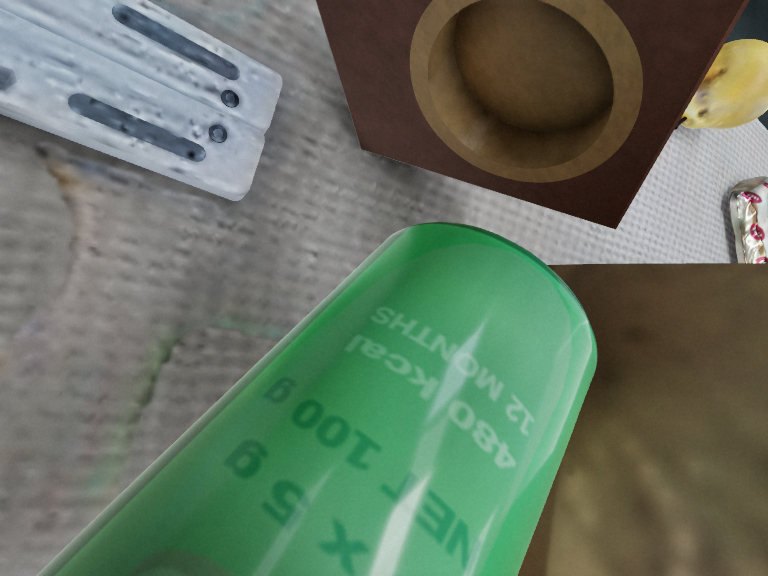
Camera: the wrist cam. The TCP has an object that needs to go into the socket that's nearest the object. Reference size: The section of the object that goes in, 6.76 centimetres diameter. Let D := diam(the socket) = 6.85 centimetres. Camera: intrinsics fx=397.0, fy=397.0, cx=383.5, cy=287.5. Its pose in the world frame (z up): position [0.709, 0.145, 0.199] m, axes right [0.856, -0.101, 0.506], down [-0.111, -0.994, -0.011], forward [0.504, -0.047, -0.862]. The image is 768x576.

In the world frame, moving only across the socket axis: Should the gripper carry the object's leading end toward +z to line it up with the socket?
no

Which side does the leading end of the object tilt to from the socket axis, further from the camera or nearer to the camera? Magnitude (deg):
further, 16.8°

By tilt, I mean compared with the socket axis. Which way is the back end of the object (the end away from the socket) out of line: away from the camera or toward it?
Toward it

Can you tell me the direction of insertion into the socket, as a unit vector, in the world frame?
[0.68, 0.74, 0.00]

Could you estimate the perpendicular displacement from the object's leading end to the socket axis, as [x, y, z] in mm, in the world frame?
[-14.4, 13.2, -14.7]

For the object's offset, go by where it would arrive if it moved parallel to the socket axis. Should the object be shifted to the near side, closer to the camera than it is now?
No

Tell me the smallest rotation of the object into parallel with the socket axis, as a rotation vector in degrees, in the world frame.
[8, -7, 15]

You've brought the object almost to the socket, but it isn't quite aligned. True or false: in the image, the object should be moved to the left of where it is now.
True

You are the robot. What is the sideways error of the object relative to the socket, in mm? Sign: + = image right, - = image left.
+24 mm

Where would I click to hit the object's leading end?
(472, 317)

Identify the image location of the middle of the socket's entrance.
(510, 97)

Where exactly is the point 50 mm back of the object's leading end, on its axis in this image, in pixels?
(372, 465)

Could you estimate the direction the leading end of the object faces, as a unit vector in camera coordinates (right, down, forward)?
[0.57, -0.61, 0.55]

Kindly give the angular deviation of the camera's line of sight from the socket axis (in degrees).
42.3°

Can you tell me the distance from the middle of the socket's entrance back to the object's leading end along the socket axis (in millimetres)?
83 mm

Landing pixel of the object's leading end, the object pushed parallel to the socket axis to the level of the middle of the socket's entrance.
(574, 123)

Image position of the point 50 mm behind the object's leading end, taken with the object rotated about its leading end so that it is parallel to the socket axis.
(386, 482)
